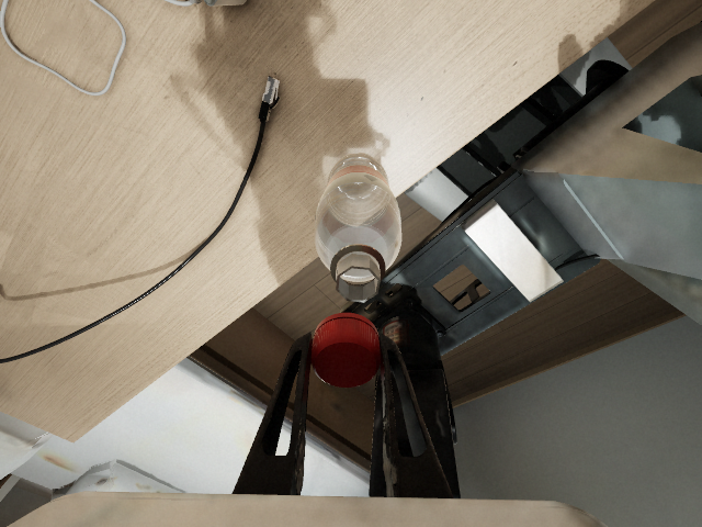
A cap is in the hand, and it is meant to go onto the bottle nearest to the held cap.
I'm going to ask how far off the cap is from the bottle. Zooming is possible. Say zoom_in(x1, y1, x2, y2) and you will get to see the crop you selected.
zoom_in(270, 230, 430, 390)
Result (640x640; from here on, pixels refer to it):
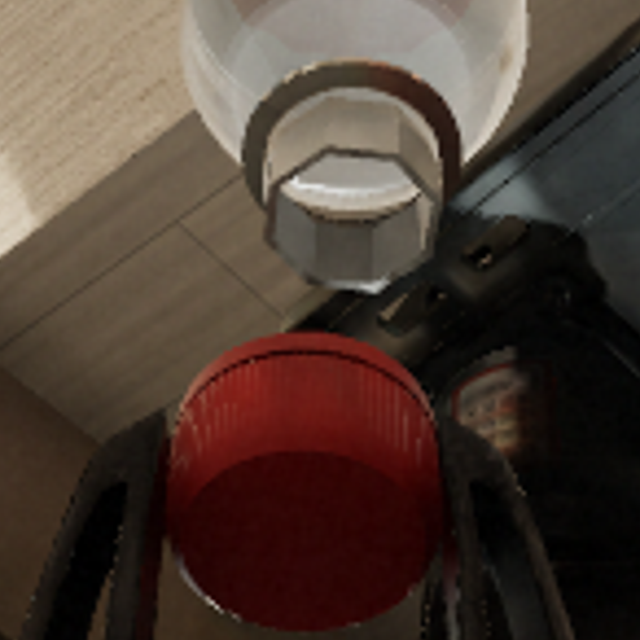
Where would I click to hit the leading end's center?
[306, 437]
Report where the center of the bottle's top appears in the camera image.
[351, 221]
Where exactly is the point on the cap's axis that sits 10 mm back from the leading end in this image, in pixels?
[304, 497]
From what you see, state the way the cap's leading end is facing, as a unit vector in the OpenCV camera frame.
[0.01, -0.45, 0.89]
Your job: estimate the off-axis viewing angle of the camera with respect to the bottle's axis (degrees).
35
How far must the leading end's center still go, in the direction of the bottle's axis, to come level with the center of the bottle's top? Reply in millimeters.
33.6 mm
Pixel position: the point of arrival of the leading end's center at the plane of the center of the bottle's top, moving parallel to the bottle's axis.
[314, 264]
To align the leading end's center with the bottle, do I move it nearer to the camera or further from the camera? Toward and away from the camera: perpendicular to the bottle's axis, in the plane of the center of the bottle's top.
Nearer
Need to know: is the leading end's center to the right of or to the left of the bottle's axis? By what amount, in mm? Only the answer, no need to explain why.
5.1 mm left
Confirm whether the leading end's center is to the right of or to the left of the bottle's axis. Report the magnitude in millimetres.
5.1 mm left
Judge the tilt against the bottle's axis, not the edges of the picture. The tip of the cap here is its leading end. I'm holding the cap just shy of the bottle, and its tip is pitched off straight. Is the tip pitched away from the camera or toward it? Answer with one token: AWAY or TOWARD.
AWAY
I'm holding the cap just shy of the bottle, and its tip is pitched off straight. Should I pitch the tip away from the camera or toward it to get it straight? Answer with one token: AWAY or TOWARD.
TOWARD
